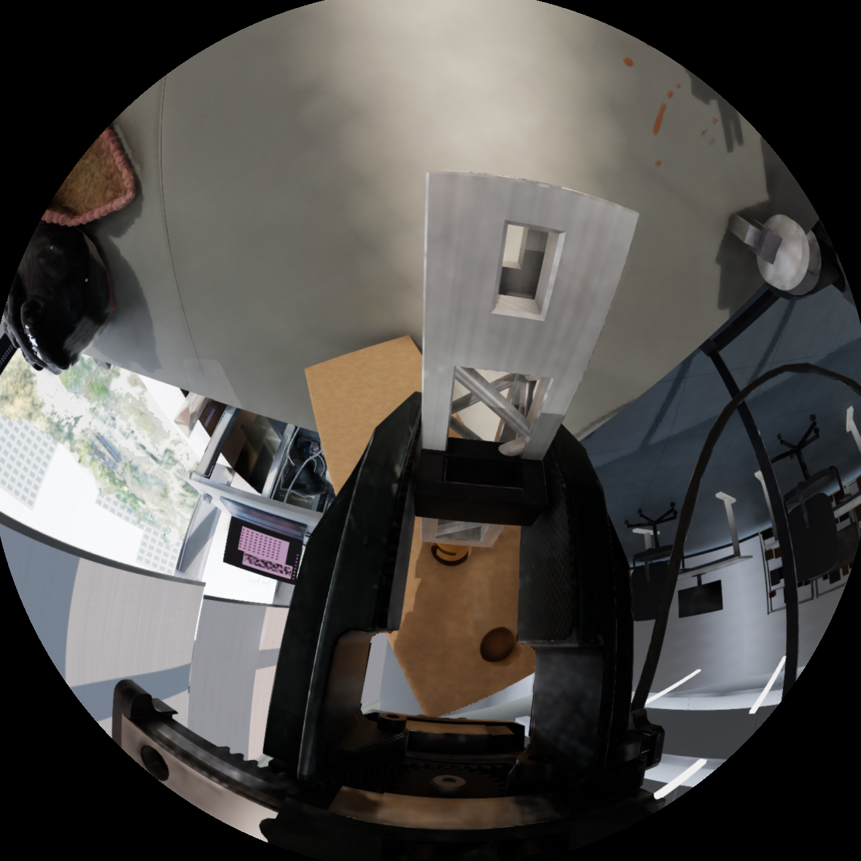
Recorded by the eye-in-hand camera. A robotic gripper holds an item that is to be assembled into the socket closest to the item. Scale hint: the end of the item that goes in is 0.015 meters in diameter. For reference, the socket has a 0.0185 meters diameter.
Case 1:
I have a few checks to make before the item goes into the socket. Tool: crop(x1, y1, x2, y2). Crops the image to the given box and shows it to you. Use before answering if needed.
crop(410, 470, 550, 610)
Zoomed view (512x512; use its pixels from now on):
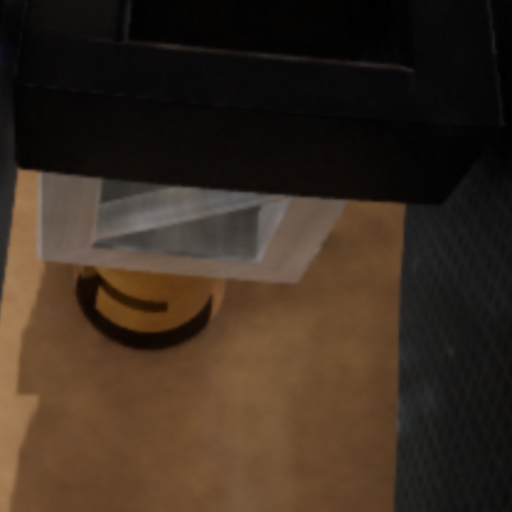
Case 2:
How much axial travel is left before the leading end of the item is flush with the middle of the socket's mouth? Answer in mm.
Unclear from nearly end-on: probably 1 to 16 mm. A side view would help.
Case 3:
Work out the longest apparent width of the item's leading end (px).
135
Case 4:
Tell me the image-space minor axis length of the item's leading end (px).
123
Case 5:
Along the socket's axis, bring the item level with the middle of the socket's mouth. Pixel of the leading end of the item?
[142, 290]
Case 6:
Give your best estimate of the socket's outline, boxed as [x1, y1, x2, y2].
[73, 205, 224, 350]
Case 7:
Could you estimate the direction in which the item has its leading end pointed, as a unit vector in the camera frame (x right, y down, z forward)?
[-0.03, 0.65, 0.76]
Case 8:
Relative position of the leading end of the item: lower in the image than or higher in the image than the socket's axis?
Lower
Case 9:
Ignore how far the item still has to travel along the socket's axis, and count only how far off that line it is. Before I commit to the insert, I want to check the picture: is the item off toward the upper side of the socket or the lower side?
It's off toward the lower side in the picture.
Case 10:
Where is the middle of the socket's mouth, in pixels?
[149, 276]
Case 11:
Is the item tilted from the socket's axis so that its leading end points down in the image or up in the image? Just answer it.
Down
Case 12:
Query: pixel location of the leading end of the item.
[148, 270]
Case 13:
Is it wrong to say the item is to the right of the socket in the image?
Yes
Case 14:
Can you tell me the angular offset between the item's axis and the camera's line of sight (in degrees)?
20
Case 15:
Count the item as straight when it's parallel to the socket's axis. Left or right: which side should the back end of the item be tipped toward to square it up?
Left
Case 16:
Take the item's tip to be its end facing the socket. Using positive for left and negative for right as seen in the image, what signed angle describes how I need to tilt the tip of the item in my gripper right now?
-2°
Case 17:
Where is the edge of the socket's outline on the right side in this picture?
[225, 274]
